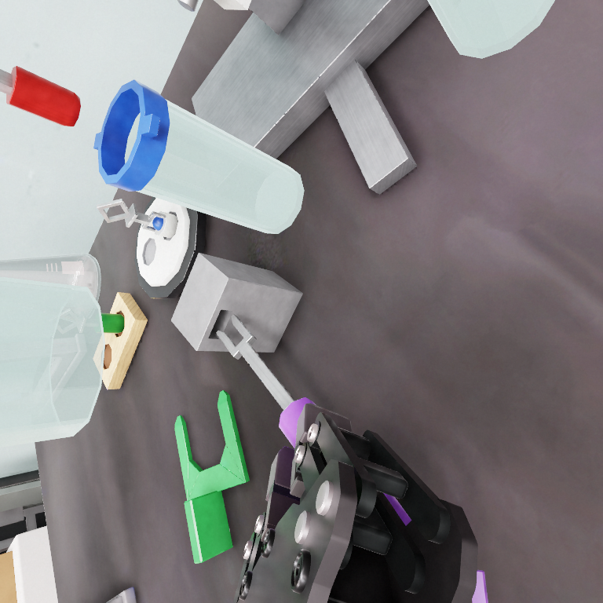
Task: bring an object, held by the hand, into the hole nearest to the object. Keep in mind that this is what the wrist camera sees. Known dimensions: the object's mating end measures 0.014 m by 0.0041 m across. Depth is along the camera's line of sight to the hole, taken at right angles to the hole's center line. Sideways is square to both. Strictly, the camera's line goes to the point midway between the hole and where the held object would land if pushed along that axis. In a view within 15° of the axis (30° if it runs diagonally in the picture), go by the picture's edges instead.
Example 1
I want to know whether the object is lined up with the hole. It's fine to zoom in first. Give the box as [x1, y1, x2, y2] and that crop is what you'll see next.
[190, 280, 290, 380]
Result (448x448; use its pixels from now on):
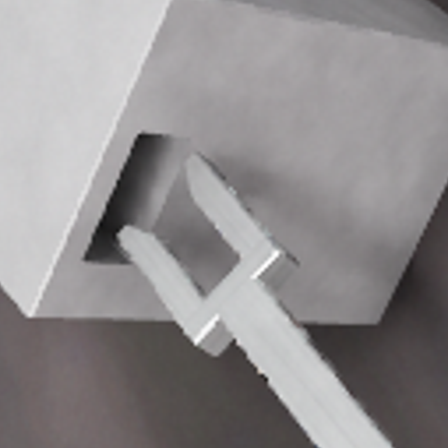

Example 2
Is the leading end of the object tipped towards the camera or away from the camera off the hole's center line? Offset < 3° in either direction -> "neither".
away

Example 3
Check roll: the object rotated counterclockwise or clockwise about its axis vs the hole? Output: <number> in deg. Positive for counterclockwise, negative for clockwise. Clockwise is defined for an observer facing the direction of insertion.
-22

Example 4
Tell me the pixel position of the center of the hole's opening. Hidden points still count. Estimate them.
(137, 199)

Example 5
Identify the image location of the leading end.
(165, 199)

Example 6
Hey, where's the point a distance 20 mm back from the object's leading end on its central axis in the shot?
(239, 293)

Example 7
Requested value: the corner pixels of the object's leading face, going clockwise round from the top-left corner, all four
(194, 148), (216, 164), (136, 249), (114, 235)

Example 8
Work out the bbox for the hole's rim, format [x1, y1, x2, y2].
[81, 131, 193, 264]

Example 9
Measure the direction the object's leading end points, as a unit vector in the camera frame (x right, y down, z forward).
[-0.55, -0.48, 0.68]

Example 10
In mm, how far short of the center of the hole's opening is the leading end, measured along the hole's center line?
3.2 mm

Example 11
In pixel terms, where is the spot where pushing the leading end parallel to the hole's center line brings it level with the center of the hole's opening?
(152, 186)
